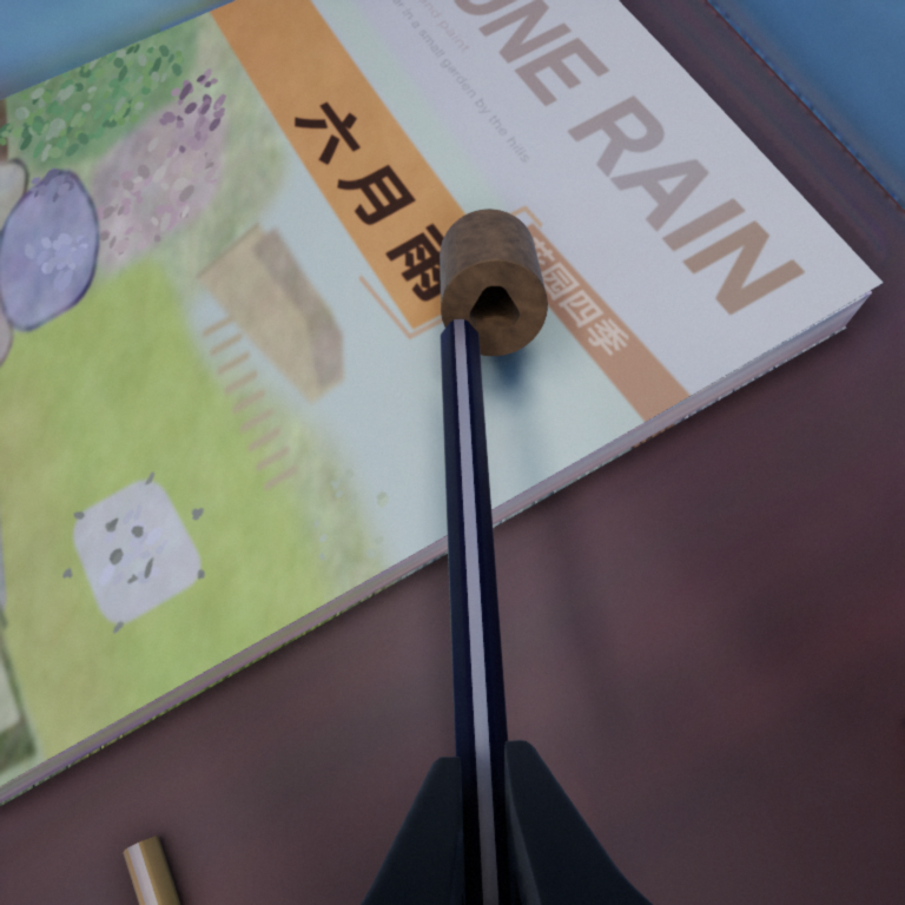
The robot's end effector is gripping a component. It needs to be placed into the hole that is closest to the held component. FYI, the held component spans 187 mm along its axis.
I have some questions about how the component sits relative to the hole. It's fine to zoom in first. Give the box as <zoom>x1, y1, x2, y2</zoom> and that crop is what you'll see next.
<zoom>370, 270, 590, 490</zoom>
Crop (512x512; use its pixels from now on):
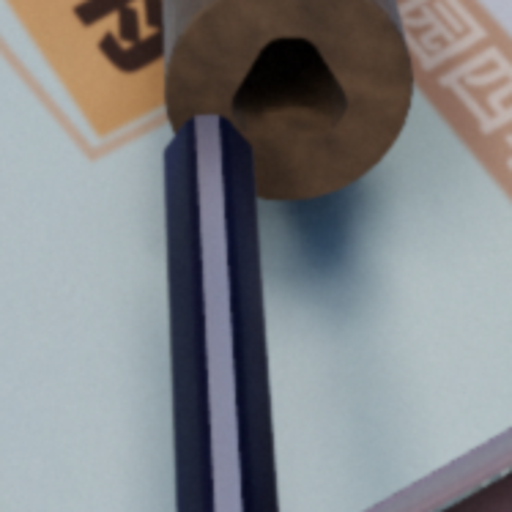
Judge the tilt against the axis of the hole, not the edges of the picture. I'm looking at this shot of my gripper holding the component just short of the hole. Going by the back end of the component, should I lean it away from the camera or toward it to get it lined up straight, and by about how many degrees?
Toward the camera, 19°
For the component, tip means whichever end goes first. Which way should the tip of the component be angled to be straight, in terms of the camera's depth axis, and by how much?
Away from the camera, 19°
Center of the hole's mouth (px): [289, 93]
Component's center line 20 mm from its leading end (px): [218, 348]
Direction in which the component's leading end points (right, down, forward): [-0.04, -0.82, 0.57]
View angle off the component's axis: 47°
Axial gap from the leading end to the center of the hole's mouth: 8 mm
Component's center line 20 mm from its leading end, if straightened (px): [214, 281]
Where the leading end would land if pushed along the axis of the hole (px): [205, 99]
